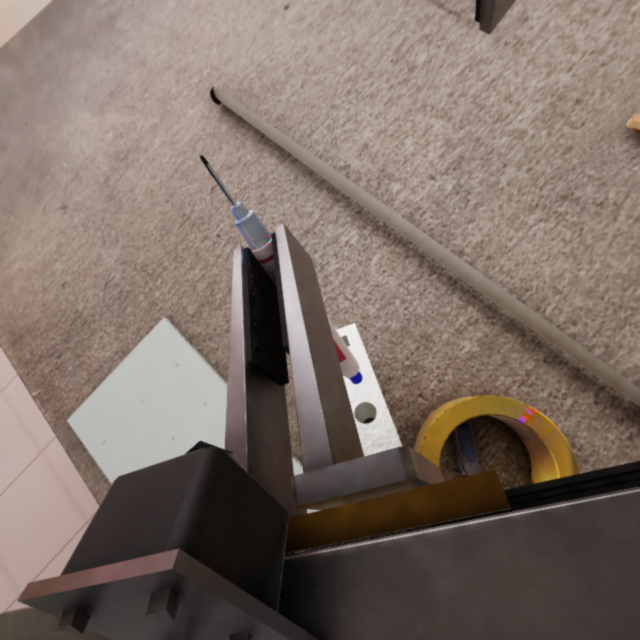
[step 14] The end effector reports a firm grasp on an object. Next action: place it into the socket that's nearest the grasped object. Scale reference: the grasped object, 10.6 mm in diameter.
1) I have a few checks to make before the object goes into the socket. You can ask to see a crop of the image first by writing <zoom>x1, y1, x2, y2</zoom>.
<zoom>280, 340, 400, 460</zoom>
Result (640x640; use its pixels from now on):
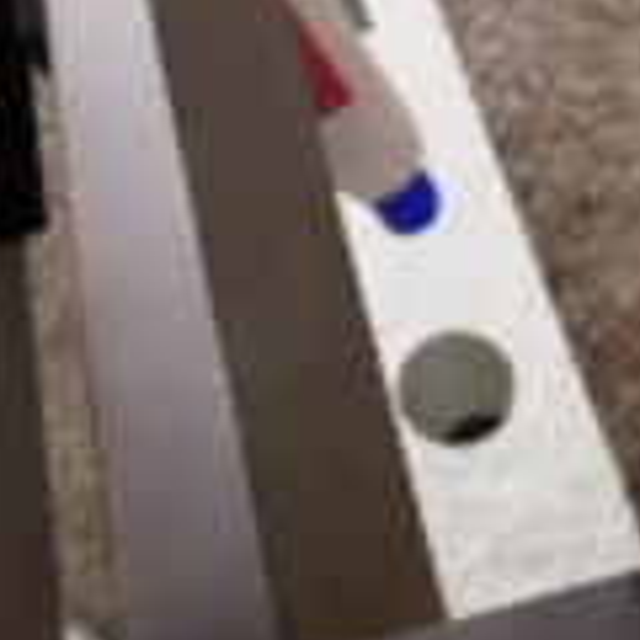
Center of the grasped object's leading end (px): (414, 212)
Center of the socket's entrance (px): (455, 387)
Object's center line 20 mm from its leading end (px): (327, 87)
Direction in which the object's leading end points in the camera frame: [0.47, 0.68, 0.56]
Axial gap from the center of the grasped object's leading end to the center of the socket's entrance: 40 mm
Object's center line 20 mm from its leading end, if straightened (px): (377, 114)
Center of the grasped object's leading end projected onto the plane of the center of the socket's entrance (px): (472, 366)
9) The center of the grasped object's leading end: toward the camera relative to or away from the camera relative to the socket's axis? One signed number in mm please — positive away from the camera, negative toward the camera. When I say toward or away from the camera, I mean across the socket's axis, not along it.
2
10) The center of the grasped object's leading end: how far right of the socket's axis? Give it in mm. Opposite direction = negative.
3
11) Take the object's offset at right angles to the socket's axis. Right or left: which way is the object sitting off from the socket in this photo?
right
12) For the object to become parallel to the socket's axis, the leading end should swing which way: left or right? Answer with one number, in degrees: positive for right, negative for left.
-10.1
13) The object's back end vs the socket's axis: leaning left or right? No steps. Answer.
Left
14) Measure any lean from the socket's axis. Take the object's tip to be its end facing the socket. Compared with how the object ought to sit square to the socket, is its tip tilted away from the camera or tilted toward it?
Toward it
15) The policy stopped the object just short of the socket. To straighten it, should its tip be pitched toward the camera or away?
Its tip should be pitched away from the camera.
